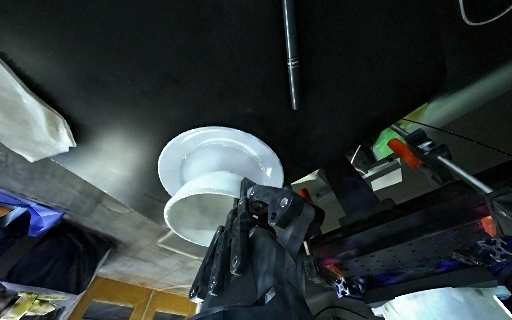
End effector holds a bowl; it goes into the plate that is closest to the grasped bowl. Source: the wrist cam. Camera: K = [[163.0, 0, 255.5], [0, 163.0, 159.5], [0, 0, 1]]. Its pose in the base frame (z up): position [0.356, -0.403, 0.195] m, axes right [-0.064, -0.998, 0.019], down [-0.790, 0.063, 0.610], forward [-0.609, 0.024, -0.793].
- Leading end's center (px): (226, 187)
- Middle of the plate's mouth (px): (223, 183)
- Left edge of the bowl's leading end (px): (203, 183)
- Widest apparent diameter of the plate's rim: 119 px
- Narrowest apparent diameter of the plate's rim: 83 px
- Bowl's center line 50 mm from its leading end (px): (220, 216)
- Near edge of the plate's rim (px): (231, 133)
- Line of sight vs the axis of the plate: 46°
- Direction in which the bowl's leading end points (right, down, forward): [0.02, -0.62, 0.79]
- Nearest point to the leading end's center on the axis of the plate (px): (222, 185)
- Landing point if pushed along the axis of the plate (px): (227, 184)
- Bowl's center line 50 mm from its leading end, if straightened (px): (222, 216)
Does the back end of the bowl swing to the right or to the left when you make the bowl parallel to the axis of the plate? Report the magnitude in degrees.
Right, 2°
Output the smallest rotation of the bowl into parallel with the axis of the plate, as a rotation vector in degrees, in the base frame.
[2, 1, 0]
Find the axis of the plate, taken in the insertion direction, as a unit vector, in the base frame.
[0.00, 0.00, -1.00]
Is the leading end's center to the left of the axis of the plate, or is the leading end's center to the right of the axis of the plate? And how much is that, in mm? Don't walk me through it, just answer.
Right, 6.8 mm
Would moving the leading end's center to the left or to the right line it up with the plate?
Left
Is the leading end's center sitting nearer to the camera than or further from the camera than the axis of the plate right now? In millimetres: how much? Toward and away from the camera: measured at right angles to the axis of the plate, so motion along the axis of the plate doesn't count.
Hard to tell from this view: somewhere between 0.0 mm and 10.0 mm further. I'd look again from closer, or from another side.
